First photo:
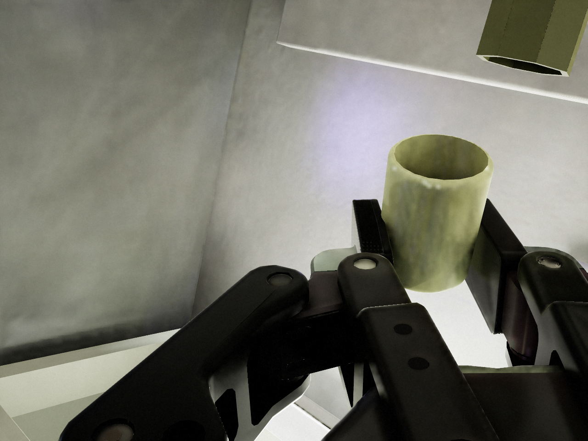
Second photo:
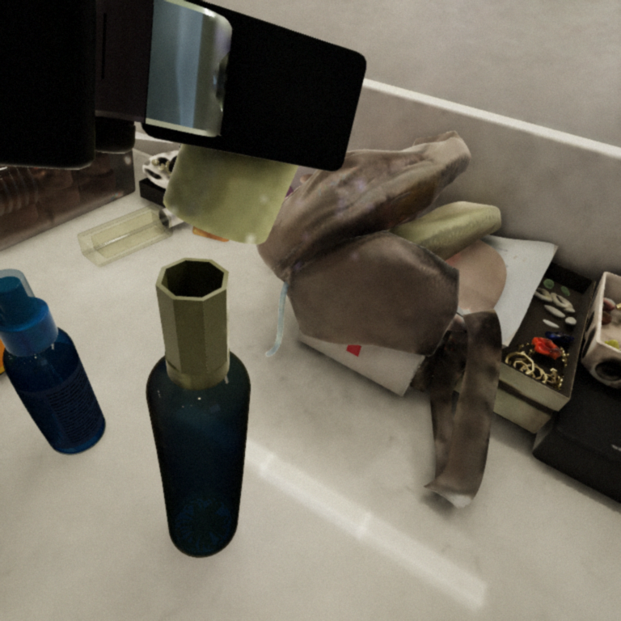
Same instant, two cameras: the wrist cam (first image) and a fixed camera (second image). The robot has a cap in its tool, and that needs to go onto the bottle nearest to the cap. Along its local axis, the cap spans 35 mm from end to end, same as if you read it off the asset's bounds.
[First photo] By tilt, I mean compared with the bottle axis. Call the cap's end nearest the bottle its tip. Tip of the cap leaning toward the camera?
Yes

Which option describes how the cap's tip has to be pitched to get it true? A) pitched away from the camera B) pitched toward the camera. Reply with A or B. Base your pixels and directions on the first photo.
A

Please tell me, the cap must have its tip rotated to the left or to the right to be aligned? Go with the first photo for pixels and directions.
To the right.

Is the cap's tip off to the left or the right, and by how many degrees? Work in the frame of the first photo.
The left, 6°

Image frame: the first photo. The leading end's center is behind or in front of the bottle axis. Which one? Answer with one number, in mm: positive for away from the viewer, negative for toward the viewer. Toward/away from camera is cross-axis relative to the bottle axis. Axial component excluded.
2

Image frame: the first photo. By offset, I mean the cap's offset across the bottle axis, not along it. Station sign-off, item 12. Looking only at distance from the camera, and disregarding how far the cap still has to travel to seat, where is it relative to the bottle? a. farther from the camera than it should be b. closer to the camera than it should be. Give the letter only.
a
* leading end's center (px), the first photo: (440, 155)
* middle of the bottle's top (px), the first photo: (522, 65)
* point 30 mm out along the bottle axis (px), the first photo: (481, 194)
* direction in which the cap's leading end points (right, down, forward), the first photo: [-0.02, -0.81, -0.59]
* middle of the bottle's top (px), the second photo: (193, 278)
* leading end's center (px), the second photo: (215, 223)
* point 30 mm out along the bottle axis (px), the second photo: (185, 179)
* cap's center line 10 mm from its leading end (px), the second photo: (229, 183)
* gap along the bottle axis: 24 mm
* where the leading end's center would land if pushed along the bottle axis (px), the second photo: (217, 299)
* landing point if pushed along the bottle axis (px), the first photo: (470, 55)

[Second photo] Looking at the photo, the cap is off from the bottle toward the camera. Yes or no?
Yes

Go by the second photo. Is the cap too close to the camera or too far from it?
Too close
